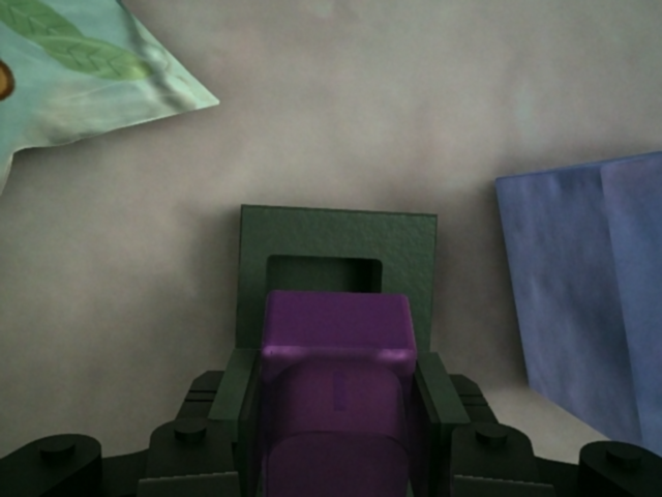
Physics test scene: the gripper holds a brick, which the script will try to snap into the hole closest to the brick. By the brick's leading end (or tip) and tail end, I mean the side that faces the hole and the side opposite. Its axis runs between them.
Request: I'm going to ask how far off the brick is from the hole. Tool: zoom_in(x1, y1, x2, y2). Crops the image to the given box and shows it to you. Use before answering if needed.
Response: zoom_in(150, 117, 530, 497)
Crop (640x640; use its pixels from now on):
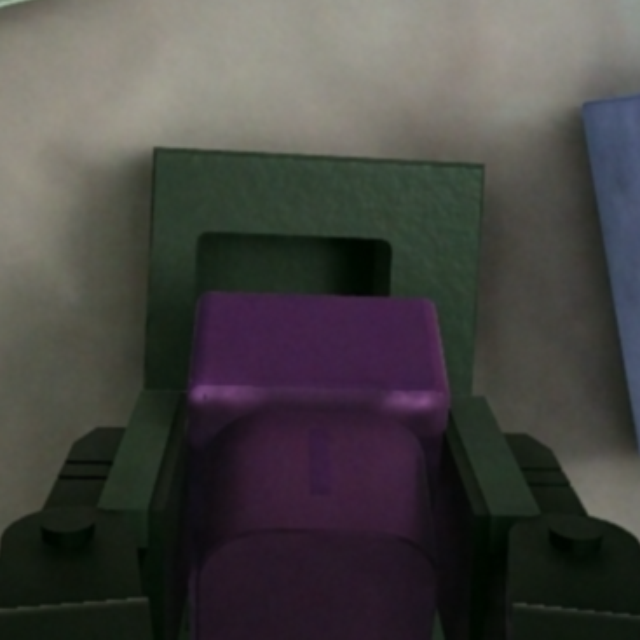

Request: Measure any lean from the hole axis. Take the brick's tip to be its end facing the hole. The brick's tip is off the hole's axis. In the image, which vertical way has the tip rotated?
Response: Up

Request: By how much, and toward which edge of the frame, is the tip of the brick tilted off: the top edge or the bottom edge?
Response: 29° toward the top edge

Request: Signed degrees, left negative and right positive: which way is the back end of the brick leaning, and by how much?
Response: -5°

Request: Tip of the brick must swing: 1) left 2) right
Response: 1

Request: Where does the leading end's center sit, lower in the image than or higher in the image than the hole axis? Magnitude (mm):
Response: lower, 0.2 mm

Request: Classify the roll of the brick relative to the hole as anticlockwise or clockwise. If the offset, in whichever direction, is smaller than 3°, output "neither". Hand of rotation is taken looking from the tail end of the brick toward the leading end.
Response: neither

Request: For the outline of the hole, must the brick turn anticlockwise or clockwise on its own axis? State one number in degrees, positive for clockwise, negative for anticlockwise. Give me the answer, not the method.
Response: 2

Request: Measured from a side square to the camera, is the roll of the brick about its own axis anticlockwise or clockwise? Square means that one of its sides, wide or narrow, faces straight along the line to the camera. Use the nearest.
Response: clockwise
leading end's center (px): (306, 478)
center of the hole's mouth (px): (285, 435)
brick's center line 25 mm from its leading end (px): (308, 625)
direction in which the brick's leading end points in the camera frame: [-0.01, -0.53, 0.85]

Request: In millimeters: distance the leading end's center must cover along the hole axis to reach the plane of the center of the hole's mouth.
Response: Unclear when looking along the axis: about 19 to 40 mm. A side view would settle it.
